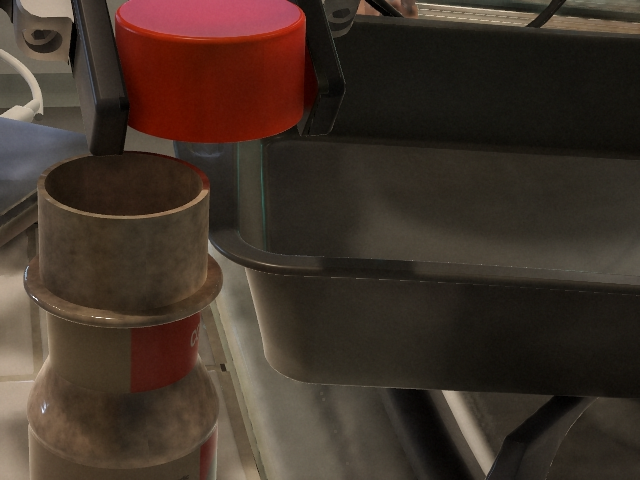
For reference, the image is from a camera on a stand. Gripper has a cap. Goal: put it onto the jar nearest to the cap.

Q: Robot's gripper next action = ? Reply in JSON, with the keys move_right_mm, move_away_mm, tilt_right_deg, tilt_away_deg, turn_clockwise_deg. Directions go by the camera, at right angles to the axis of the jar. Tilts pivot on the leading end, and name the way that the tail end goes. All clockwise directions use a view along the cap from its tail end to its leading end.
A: {"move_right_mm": -19.1, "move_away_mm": -18.9, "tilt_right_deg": 1, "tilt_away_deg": -1, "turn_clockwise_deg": 0}
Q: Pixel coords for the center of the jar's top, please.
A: (124, 182)
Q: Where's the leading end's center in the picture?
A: (210, 111)
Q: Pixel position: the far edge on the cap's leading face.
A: (208, 82)
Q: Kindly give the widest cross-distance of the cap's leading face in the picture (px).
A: 186 px
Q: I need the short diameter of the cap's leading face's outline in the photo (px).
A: 62 px
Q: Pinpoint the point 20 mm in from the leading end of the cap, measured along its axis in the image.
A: (210, 26)
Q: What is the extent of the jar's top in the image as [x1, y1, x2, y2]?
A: [37, 150, 209, 218]
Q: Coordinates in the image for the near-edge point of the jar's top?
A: (121, 219)
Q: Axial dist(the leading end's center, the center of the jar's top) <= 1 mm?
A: no
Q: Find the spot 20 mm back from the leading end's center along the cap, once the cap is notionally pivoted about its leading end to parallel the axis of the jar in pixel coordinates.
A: (213, 27)
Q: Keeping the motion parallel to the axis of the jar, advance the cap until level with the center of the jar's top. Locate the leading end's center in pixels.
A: (209, 152)
